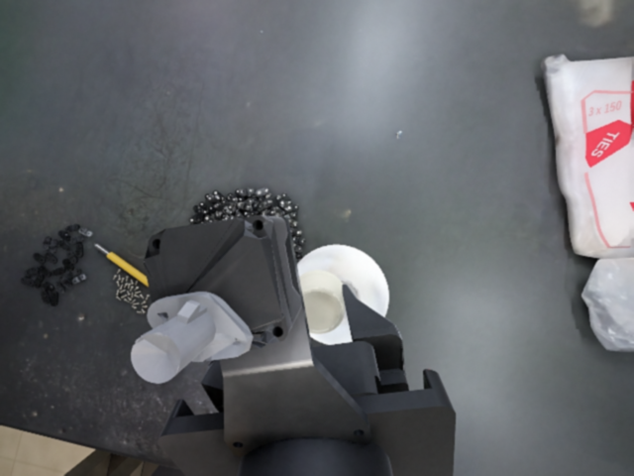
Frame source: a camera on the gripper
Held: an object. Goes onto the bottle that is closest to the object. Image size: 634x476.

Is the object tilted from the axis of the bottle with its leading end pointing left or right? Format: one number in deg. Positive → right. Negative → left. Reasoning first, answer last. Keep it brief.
Leading end at (318, 293)
20 mm back along its center line: (317, 308)
If it were straight, that would be at (317, 297)
The difference has a component of 0.3 px left
At about 1.46 px/mm, that's 0.3 / 1.46 = 0.2 mm
Its rear end leans asin(0.2 / 20) = 1° that way, so its leading end points right
Final answer: 1
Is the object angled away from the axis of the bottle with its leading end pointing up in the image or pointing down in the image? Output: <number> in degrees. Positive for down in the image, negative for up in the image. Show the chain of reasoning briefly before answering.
Leading end at (318, 293)
20 mm back along its center line: (317, 308)
If it were straight, that would be at (317, 297)
The difference has a component of 11.3 px down in the image
At about 1.48 px/mm, that's 11.3 / 1.48 = 7.6 mm
Its rear end leans asin(7.6 / 20) = 22° that way, so its leading end points up in the image
Final answer: -22
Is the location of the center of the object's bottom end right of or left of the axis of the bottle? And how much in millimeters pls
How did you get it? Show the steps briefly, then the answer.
Leading end at (318, 293), bottle at (340, 299)
Gap along the axis ≈ 10.1 mm
Pushed straight on, it lands at (319, 292)
Its miss has a component of 21.5 px left
Scale that way ≈ 1.26 px/mm
Offset = 21.5 / 1.26 = 17.1 mm
Final answer: left, 17.1 mm
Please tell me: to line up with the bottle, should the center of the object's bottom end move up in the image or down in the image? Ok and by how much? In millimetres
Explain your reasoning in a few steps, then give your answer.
Leading end at (318, 293), bottle at (340, 299)
Gap along the axis ≈ 10.1 mm
Pushed straight on, it lands at (319, 292)
Its miss has a component of 6.9 px up in the image
Scale that way ≈ 1.28 px/mm
Offset = 6.9 / 1.28 = 5.4 mm
Final answer: down, 5.4 mm
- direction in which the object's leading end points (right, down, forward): [0.05, -0.29, 0.95]
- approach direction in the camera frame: [0.04, 0.09, 0.99]
